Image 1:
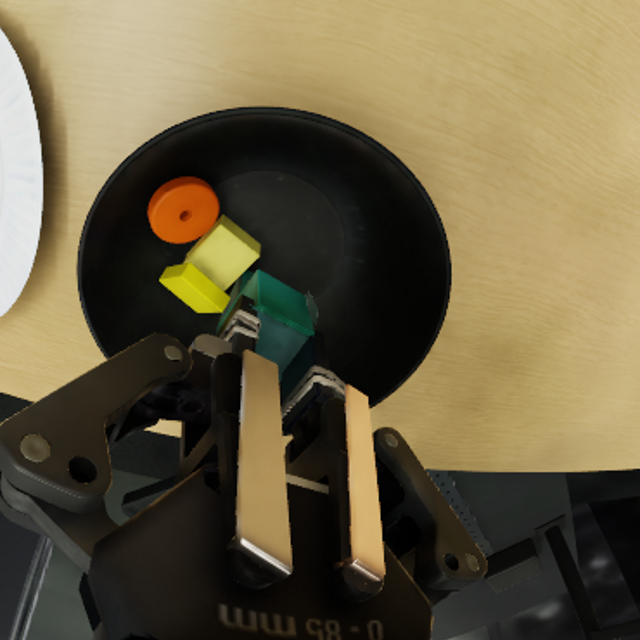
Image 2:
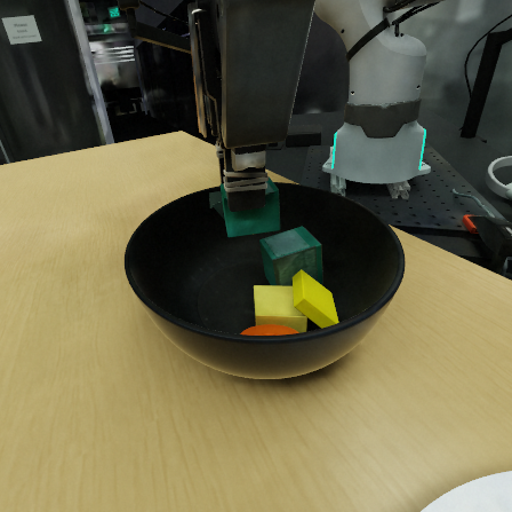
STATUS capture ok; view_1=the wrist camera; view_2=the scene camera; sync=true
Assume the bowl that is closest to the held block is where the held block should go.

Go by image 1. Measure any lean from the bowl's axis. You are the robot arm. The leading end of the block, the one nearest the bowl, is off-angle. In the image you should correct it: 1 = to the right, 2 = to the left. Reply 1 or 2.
1
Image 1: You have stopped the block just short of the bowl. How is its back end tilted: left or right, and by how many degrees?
Right, 2°
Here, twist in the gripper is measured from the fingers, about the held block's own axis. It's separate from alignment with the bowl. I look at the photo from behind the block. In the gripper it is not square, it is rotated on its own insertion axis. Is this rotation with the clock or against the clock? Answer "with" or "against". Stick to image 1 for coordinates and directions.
with
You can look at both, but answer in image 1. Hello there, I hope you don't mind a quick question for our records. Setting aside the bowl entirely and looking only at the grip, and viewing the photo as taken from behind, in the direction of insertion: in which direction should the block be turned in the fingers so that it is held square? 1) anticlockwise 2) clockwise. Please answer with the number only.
1
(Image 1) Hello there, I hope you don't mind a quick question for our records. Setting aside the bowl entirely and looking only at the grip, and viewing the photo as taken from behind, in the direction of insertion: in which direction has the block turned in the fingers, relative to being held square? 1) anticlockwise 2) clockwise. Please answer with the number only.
2
